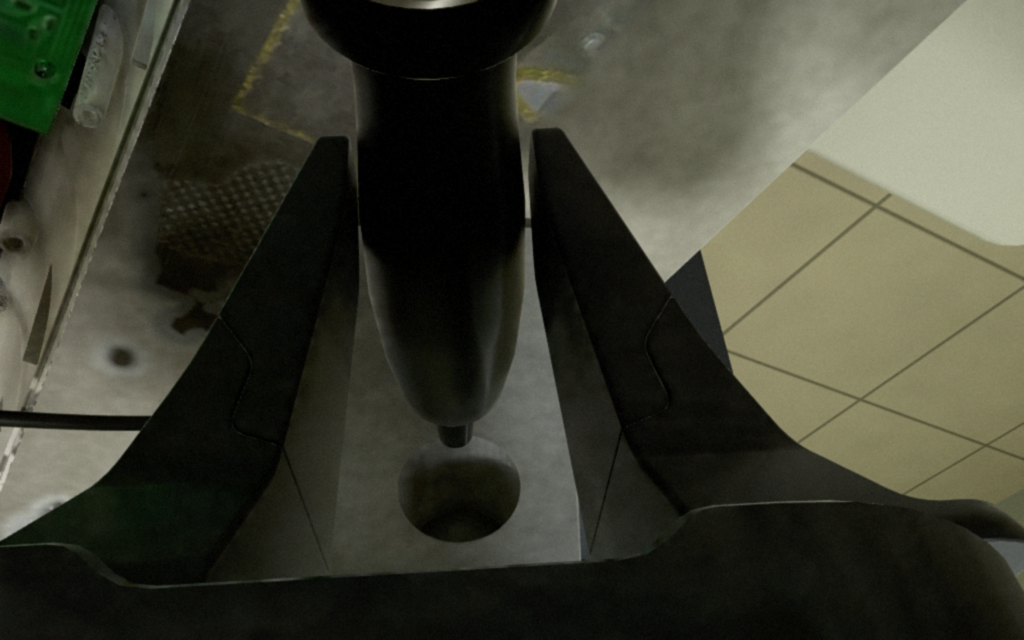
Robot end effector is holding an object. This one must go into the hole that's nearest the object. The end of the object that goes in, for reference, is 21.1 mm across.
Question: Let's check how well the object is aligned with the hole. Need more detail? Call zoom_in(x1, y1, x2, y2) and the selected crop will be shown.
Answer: zoom_in(120, 10, 740, 630)
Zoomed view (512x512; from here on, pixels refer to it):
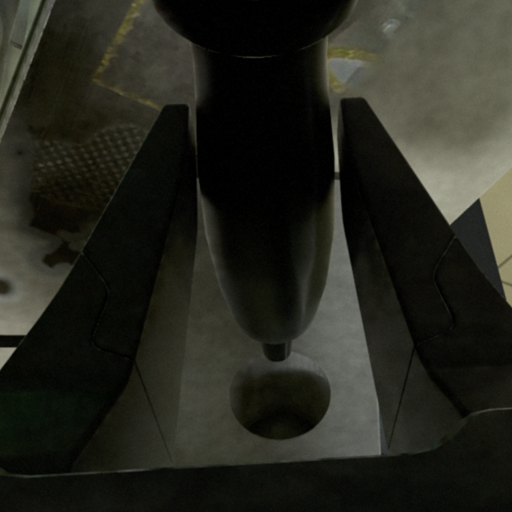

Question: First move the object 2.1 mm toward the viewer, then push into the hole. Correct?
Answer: No. Swing the object's tail end 11° away from the viewer, pivoting on its leading end. Then make that move, and guide it straight in.

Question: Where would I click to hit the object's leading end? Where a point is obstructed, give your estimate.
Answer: (277, 348)

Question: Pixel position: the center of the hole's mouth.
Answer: (280, 393)

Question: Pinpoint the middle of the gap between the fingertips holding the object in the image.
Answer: (253, 121)

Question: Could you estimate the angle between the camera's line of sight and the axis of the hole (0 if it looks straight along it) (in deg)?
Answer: 30°

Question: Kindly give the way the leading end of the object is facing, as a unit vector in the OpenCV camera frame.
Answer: [-0.03, 0.47, 0.88]

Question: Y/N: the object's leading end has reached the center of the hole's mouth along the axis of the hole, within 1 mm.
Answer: no

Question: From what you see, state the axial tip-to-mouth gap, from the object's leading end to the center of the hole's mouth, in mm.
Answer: 18.6 mm

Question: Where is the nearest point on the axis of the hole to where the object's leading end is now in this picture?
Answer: (278, 355)

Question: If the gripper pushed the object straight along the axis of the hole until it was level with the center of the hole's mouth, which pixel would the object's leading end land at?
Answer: (278, 386)
